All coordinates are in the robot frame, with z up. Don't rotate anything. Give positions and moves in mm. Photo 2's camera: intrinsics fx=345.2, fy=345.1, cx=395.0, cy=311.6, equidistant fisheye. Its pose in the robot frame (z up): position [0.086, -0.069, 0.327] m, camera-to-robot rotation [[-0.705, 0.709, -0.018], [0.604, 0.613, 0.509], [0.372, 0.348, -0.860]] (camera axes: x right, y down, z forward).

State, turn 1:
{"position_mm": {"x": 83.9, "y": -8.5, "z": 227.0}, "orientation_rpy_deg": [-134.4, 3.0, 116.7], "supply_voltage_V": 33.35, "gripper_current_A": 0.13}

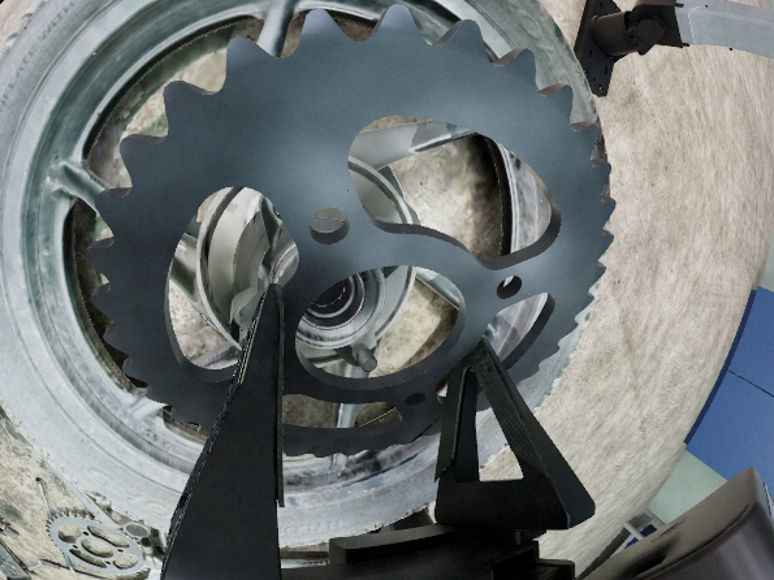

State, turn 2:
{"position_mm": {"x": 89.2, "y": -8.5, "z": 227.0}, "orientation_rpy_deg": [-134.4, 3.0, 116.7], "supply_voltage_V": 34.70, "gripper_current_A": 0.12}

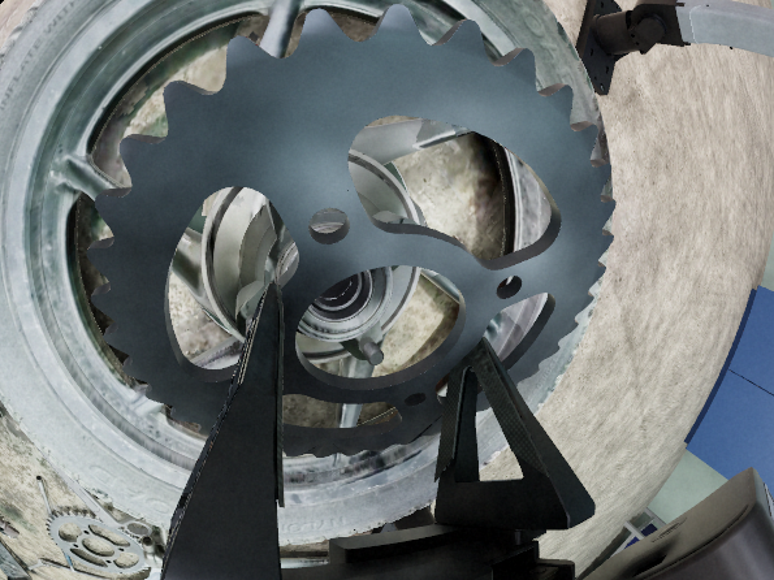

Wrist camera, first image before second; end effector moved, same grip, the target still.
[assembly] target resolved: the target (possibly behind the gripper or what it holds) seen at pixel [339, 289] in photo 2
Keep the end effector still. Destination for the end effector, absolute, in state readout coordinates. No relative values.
{"x": 89.2, "y": -8.5, "z": 227.0}
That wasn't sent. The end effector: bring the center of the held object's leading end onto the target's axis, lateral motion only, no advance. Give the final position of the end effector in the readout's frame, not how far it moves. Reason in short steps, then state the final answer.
Now at {"x": 89.2, "y": -8.5, "z": 227.0}
Move by {"x": 3.1, "y": -1.4, "z": 0.0}
x: 89.2 + 3.1 = 92.3
y: -8.5 - 1.4 = -9.9
z: 227.0 + 0.0 = 227.0
So: {"x": 92.3, "y": -9.9, "z": 227.0}
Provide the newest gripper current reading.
0.12 A
